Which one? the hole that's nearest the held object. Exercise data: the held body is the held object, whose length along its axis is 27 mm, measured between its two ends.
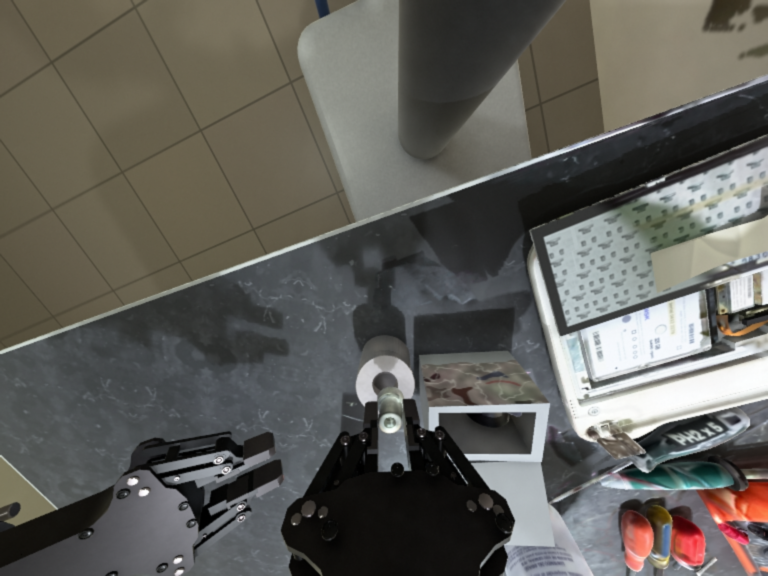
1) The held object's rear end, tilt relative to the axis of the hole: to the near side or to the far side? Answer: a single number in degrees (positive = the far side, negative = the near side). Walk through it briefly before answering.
If it were straight, the held object would be seen about 23° from end-on
It's seen about 36° from end-on
Its rear end leans 36 - 23 = 13° to the far side, so its leading end points to the near side
Answer: +13
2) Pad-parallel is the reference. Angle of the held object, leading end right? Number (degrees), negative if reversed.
-1
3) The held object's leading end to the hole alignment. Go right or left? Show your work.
Leading end at (390, 398), hole at (385, 385)
Gap along the axis ≈ 20.5 mm
Pushed straight in, it lands at (388, 388)
Its miss has a component of 3.1 px right
Scale that way ≈ 1.21 px/mm
Offset = 3.1 / 1.21 = 2.6 mm
Answer: left
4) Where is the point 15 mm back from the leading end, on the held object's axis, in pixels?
(392, 412)
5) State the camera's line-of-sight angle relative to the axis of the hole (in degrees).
20
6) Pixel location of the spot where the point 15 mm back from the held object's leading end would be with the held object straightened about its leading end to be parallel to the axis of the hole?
(392, 407)
